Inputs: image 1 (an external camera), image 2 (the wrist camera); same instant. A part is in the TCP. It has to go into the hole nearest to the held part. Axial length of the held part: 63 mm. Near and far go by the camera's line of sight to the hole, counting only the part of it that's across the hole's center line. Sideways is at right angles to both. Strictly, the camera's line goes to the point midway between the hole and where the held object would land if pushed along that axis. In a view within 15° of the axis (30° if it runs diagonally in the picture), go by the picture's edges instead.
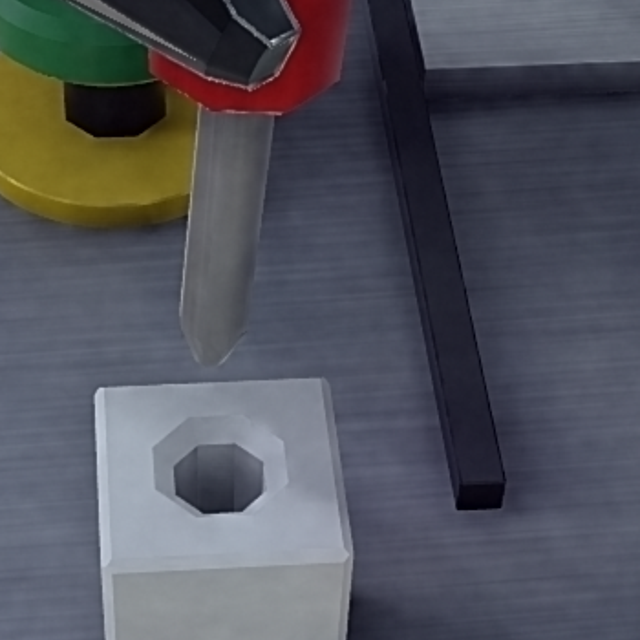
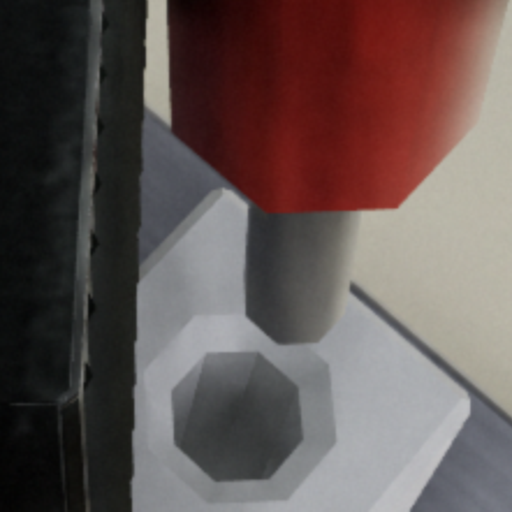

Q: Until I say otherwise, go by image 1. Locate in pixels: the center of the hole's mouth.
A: (220, 465)

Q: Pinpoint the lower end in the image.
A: (209, 359)

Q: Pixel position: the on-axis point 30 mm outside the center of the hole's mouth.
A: (222, 239)

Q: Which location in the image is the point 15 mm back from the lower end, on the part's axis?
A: (223, 234)

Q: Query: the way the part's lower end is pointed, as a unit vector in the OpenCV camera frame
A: [-0.08, 0.69, 0.72]

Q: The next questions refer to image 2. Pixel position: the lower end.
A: (290, 326)

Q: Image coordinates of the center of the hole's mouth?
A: (239, 405)

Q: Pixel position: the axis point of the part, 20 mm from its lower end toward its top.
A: (306, 190)

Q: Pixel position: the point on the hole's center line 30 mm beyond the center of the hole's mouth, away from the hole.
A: (294, 239)

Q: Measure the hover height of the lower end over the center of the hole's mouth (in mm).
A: 16.1

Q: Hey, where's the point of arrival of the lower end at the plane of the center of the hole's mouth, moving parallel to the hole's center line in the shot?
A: (261, 407)

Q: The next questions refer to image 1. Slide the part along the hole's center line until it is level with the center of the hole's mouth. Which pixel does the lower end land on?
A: (208, 473)

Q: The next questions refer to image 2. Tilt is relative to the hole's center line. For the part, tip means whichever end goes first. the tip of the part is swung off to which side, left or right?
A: right

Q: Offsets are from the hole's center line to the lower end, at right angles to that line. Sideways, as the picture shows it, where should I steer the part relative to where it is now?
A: Further left

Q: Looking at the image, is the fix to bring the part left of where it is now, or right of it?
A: The fix is to bring it left.
